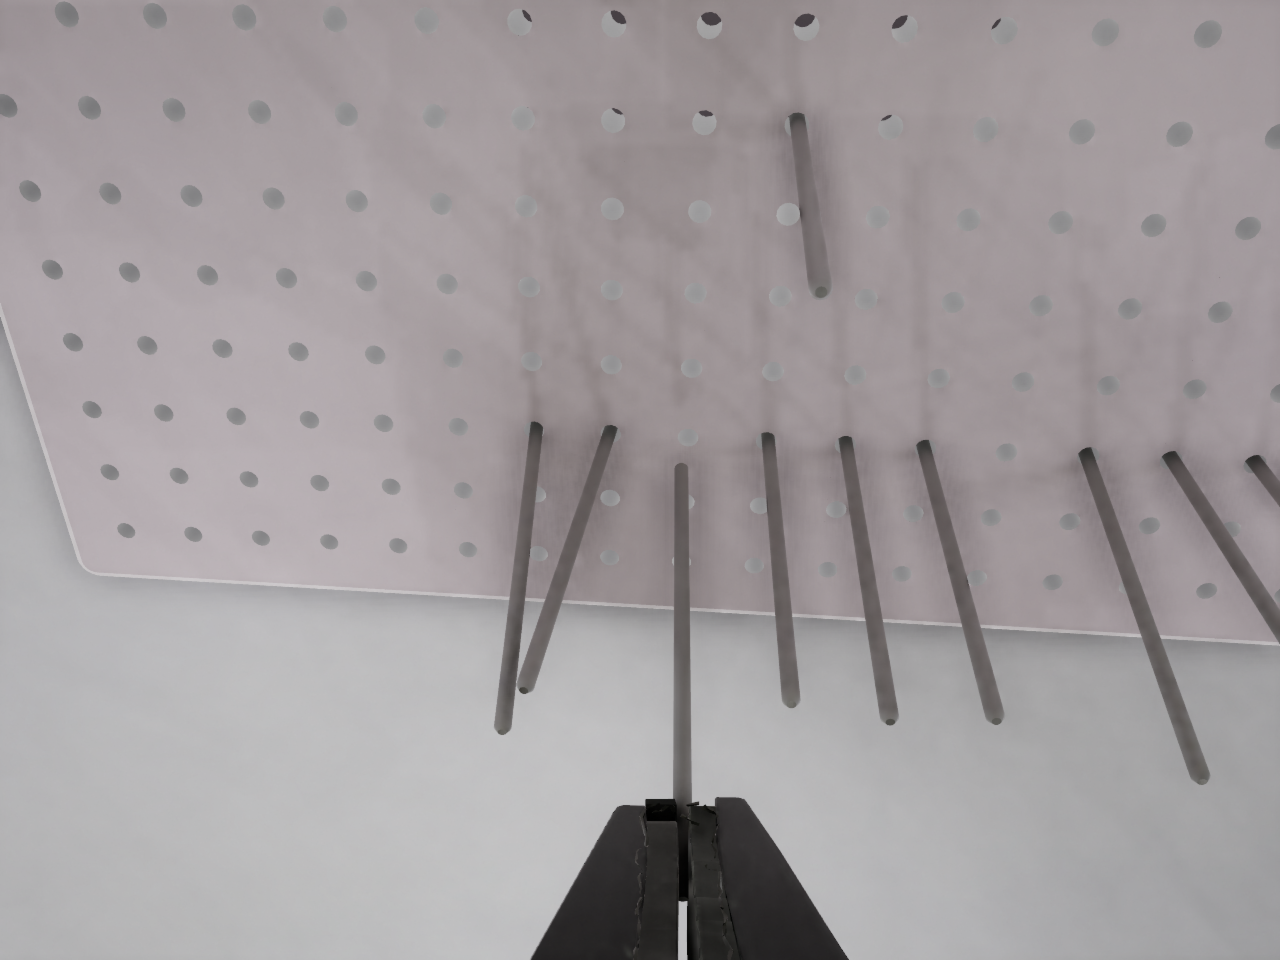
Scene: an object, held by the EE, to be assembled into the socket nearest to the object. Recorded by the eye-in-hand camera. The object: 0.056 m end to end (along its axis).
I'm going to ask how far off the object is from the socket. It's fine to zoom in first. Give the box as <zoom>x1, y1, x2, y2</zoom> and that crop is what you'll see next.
<zoom>540, 400, 820, 680</zoom>
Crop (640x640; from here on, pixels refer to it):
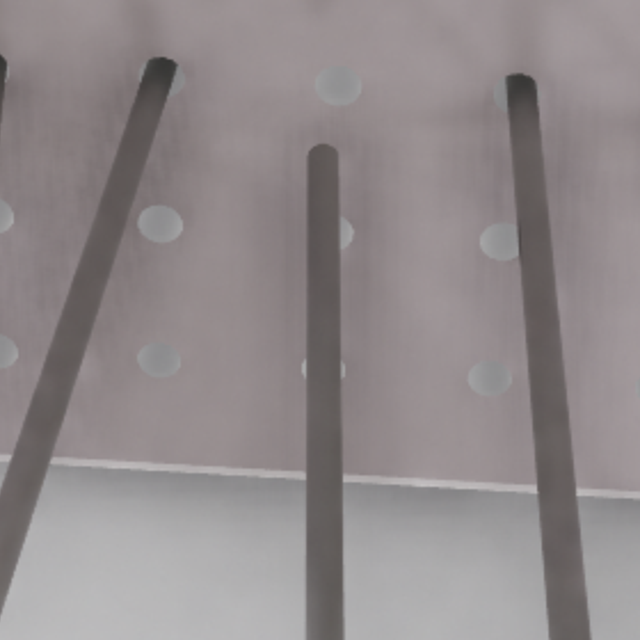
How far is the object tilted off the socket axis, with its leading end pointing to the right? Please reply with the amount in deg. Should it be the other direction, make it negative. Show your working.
Leading end at (323, 149)
30 mm back along its center line: (324, 589)
If it were straight, that would be at (281, 509)
The difference has a component of 51.8 px to the right
At about 23.07 px/mm, that's 51.8 / 23.07 = 2.2 mm
Its back end leans asin(2.2 / 30) = 4° that way, so its leading end points to the left
Answer: -4
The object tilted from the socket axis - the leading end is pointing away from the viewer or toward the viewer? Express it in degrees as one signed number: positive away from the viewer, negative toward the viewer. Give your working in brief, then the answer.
If it were straight, the object would be seen about 31° from end-on
It's seen about 40° from end-on
Its back end leans 40 - 31 = 9° away from the viewer, so its leading end points toward the viewer
Answer: -9
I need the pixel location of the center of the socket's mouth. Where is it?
(338, 86)
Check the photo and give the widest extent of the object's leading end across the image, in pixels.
32
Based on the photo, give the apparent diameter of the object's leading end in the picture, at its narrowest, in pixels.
24
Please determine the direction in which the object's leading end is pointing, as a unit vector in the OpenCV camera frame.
[0.03, -0.66, 0.76]
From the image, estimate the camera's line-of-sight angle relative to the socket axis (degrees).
30
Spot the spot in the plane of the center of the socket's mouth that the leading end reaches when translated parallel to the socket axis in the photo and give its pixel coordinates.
(330, 85)
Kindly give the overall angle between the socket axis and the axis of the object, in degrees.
10
